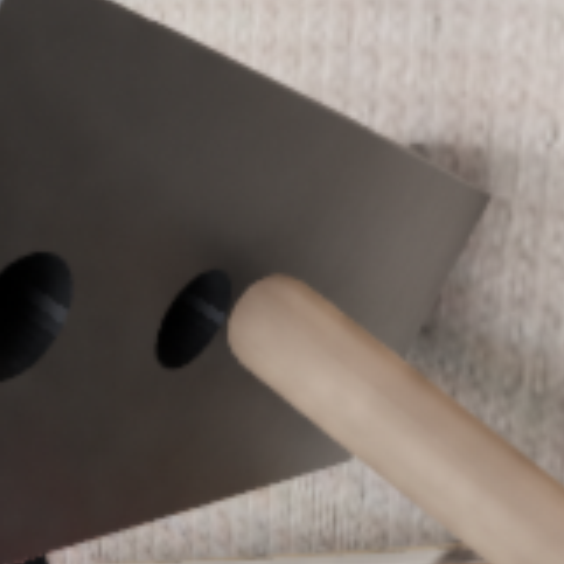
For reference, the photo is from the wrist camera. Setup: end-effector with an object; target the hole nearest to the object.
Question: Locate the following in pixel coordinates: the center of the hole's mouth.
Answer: (194, 320)
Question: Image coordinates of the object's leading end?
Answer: (248, 303)
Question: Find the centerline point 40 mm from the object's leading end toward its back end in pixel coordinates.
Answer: (463, 467)
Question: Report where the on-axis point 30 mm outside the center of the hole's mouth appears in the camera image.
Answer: (361, 427)
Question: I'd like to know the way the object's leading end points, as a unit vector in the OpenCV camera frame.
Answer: [-0.79, -0.60, 0.14]
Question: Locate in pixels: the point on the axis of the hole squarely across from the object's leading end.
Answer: (210, 330)
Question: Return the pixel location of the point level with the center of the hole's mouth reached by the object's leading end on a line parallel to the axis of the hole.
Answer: (233, 294)
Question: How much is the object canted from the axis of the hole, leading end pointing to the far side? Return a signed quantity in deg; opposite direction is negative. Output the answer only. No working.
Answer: -5
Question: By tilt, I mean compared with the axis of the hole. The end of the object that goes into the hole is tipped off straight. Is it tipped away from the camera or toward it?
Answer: toward
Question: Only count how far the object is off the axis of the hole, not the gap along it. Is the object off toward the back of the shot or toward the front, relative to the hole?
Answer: Toward the back
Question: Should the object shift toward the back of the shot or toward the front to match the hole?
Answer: Toward the front
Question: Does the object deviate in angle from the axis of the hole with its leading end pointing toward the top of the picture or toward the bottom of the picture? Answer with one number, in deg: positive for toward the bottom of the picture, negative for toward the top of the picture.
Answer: -5
